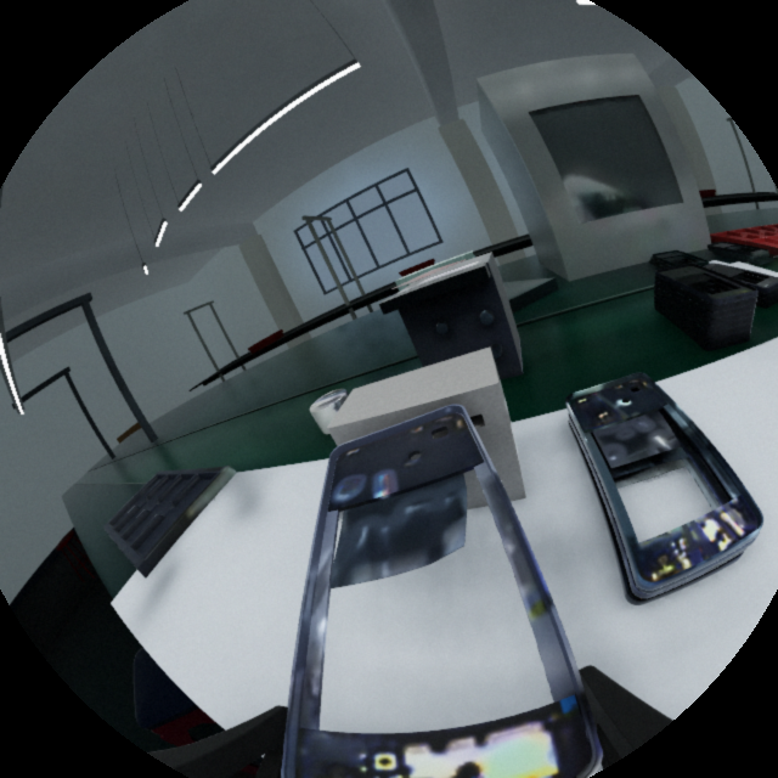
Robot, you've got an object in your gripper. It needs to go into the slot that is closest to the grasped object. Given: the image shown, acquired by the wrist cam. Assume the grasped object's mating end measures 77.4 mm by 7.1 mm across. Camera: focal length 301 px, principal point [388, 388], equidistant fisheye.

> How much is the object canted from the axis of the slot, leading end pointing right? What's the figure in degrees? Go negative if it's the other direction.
-14

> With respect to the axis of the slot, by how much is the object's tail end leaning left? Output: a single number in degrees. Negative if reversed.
-14

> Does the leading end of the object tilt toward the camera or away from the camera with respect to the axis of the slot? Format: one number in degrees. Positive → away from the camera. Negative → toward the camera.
6

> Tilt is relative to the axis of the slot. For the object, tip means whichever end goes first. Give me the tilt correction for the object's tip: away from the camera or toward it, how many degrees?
Toward the camera, 6°

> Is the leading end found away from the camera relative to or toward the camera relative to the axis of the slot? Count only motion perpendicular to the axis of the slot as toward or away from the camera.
Toward

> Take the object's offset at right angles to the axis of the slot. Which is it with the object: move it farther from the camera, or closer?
Move it farther from the camera, 8 mm.

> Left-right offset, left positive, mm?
13 mm
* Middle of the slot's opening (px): [418, 435]
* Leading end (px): [396, 429]
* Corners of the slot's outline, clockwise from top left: [358, 443], [481, 413], [485, 425], [364, 453]
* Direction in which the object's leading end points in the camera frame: [-0.03, -0.43, 0.90]
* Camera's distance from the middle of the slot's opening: 17.9 cm
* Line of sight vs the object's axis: 33 deg
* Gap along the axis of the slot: 11 mm
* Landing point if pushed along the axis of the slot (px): [399, 419]
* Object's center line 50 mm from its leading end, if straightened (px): [372, 496]
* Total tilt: 15 deg
